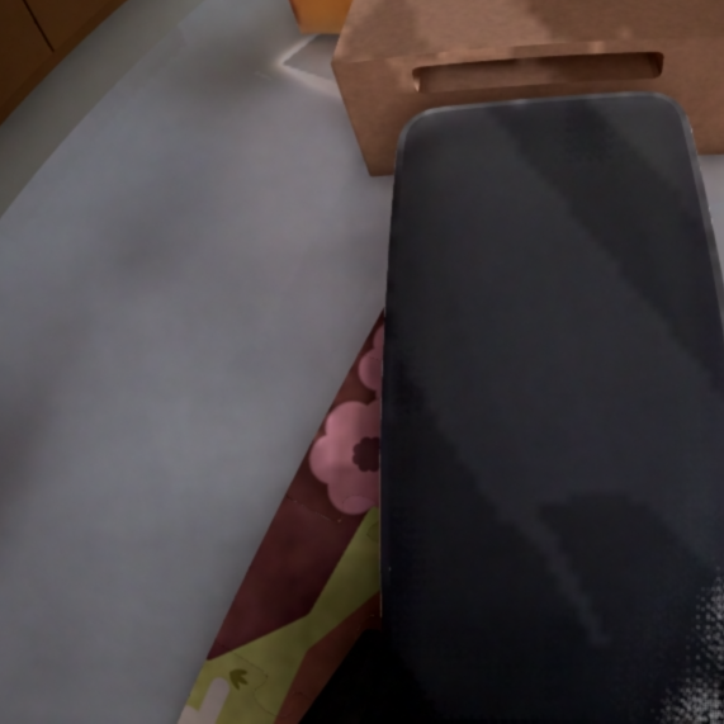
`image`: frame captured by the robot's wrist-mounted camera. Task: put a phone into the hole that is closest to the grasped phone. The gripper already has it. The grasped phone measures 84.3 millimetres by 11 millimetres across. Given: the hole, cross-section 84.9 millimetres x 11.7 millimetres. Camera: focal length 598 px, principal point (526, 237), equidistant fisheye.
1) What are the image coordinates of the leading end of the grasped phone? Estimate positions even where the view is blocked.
(541, 106)
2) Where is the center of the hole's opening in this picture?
(538, 70)
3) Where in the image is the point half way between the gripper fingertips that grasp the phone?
(573, 641)
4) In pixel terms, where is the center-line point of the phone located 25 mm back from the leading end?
(546, 176)
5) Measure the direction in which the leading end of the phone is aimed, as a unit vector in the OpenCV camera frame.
[-0.04, -0.89, 0.46]
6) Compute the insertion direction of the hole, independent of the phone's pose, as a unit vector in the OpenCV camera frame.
[-0.04, -0.80, 0.60]
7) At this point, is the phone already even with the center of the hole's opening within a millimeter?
No
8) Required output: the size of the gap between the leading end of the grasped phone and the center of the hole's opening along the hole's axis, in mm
26.1 mm
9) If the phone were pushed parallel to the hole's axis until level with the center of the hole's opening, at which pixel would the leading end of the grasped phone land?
(536, 55)
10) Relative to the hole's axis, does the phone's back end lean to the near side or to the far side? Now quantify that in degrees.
Far side, 10°
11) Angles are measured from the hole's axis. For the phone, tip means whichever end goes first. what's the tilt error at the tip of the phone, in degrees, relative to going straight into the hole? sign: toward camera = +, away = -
+10°
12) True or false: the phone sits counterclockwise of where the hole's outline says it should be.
True.
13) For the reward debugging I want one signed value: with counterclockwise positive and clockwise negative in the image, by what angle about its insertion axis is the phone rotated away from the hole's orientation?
2°
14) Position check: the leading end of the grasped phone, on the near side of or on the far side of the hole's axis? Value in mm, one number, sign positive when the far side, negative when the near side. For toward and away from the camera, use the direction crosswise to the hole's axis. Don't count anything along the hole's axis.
-6.5
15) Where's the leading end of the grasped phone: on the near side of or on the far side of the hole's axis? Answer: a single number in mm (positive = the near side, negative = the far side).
6.5
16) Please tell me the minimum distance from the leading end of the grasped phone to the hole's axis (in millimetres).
6.5 mm
